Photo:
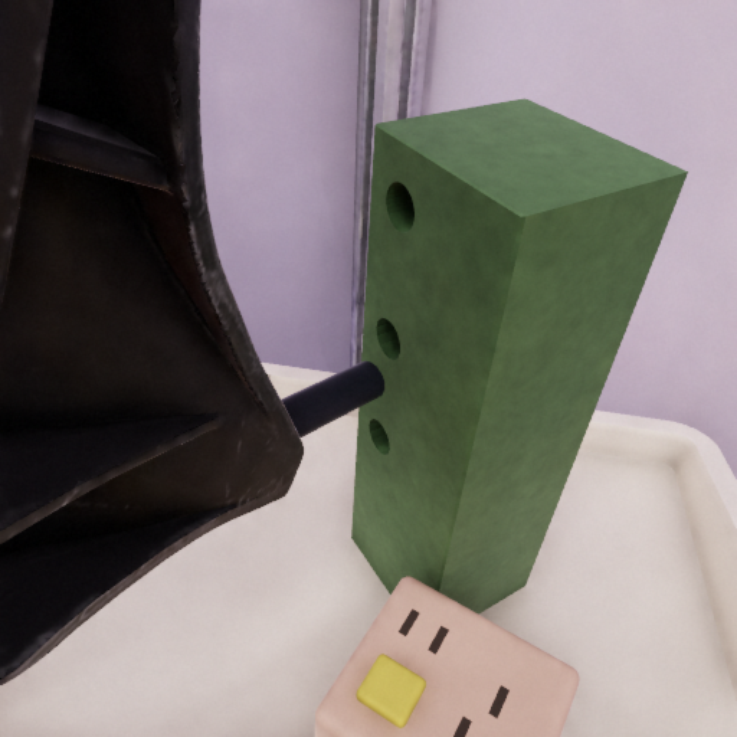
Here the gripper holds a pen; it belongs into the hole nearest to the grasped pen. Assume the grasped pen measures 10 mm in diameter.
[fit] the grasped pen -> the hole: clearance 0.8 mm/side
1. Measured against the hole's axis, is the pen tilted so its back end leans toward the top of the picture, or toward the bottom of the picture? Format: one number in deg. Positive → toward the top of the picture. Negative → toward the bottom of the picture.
-4.4

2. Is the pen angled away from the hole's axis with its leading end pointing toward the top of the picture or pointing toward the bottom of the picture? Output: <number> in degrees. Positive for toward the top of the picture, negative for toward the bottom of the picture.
4.4

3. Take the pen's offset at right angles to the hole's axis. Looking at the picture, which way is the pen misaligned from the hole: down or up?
Down

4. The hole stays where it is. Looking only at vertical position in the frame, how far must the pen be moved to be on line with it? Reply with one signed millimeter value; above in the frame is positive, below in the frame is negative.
+8.3 mm

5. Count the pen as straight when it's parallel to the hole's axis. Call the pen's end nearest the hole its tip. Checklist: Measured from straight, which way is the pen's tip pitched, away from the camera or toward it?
The tip is pitched 13.1° away from the camera.

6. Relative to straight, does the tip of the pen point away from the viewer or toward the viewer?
away

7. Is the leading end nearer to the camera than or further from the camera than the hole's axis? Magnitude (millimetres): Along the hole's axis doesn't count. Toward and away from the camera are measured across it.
Nearer, 3.9 mm

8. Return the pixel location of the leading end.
x=370, y=379

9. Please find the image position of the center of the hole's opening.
x=388, y=339

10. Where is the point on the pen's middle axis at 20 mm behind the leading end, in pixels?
x=309, y=409

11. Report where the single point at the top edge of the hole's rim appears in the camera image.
x=380, y=318

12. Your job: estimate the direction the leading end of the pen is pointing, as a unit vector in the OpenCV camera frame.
[0.71, -0.34, 0.62]

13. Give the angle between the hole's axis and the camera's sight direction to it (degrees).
62.2°

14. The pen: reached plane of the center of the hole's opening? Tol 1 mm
No

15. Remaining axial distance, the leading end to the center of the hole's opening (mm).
10.5 mm

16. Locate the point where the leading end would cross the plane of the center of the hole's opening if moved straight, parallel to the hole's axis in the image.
x=405, y=366

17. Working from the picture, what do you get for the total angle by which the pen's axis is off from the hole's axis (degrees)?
13.8°
